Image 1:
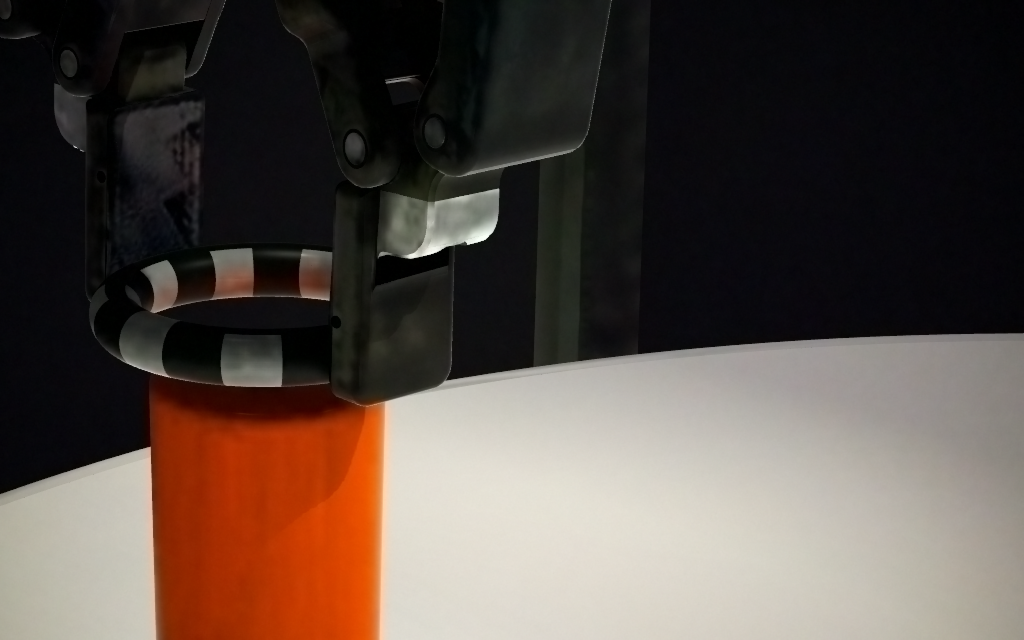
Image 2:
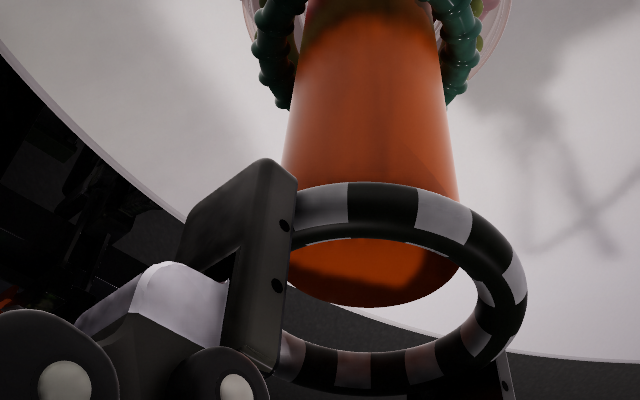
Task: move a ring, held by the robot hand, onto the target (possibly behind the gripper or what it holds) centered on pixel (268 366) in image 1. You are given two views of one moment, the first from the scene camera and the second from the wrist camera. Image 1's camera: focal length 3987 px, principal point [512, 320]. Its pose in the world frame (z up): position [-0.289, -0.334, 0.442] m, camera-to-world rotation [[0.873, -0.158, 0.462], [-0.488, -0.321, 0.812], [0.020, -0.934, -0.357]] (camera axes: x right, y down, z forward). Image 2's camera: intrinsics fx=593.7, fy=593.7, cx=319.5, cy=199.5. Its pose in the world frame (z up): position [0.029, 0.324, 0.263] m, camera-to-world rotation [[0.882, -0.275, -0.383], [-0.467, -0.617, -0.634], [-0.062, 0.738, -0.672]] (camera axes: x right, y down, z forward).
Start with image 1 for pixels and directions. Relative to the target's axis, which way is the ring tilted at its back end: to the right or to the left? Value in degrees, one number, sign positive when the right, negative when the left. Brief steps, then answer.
Leading end at [267, 339]
10 mm back along its center line: [266, 282]
If it were straight, that would be at [266, 284]
The difference has a component of 0.0 px to the left
At about 5.92 px/mm, that's 0.0 / 5.92 = 0.0 mm
Its back end leans asin(0.0 / 10) = 0° that way
So: 0
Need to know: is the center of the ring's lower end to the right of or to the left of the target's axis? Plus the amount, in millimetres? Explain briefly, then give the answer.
Leading end at [267, 339], target at [268, 366]
Gap along the axis ≈ 5.2 mm
Pushed straight on, it lands at [267, 367]
Its miss has a component of 1.0 px to the left
Scale that way ≈ 5.87 px/mm
Offset = 1.0 / 5.87 = 0.2 mm
So: 0.2 mm left
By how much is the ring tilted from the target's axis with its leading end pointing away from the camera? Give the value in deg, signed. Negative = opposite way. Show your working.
Leading end at [267, 339]
10 mm back along its center line: [266, 282]
If it were straight, that would be at [266, 284]
The difference has a component of 1.4 px further from the camera
At about 2.06 px/mm, that's 1.4 / 2.06 = 0.7 mm
Its back end leans asin(0.7 / 10) = 4° that way, so its leading end points nearer to the camera
So: -4
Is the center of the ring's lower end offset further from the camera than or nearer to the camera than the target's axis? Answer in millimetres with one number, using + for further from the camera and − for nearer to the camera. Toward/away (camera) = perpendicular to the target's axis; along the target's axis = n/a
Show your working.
Image 1: leading end at [267, 339], target at [268, 366]
Image 2: leading end at [364, 284], target at [365, 261]
Let g be the gap along the axis, d the offset away from image 1's camera, and s the offset to the right in image 1
s ≈ -0.2 mm
In image 1 it looks 4.6 mm out along the axis: 0.93 g + 0.37 d = 4.6
In image 2 it looks 4.6 mm out along the axis: 0.8 g - 0.6 d + 0.01 s = 4.6
Solving: g = 5.2 mm, d = -0.7 mm
So: -0.7
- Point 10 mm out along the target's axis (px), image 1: [267, 311]
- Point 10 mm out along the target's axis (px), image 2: [365, 303]
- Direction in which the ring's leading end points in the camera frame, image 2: [0.06, -0.69, 0.72]
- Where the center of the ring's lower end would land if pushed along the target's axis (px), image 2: [364, 263]
